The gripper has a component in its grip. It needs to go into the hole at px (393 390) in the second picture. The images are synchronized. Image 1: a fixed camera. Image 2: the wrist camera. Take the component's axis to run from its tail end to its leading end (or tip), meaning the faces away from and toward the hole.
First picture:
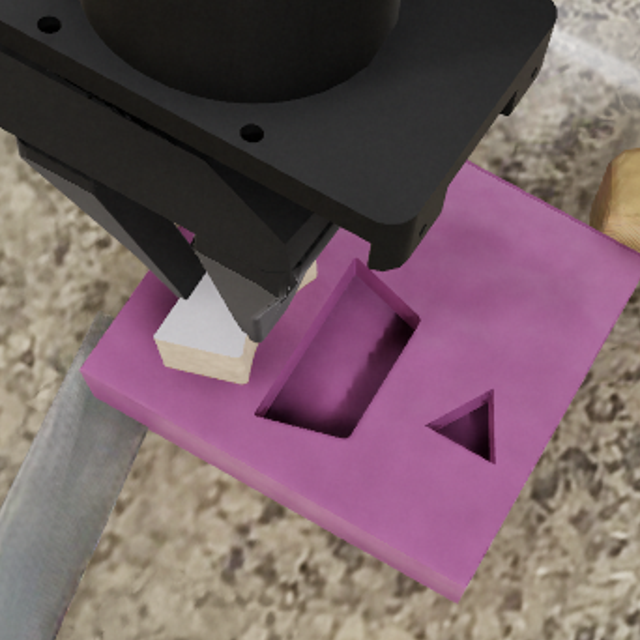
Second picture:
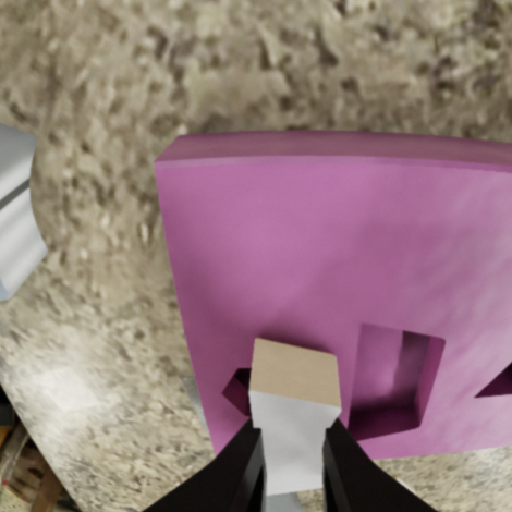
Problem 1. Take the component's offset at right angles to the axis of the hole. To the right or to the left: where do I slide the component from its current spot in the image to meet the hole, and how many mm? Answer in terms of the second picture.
To the right, 27.9 mm
